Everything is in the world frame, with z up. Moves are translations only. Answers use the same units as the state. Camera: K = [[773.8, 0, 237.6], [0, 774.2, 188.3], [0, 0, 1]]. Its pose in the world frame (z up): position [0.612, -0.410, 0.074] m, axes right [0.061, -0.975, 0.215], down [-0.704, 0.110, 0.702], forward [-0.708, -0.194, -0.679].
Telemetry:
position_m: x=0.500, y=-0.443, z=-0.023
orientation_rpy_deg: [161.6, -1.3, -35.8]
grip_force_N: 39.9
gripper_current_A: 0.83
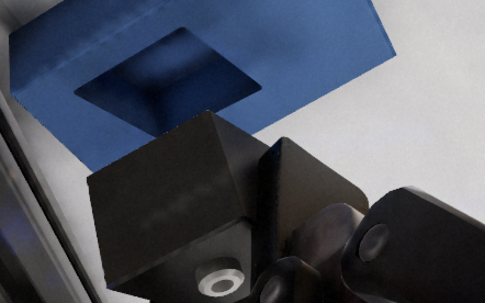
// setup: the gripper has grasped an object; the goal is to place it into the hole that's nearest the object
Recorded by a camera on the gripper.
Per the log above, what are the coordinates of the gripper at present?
x=0.500, y=-0.443, z=-0.023

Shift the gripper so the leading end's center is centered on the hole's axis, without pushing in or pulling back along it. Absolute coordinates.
x=0.499, y=-0.443, z=-0.023
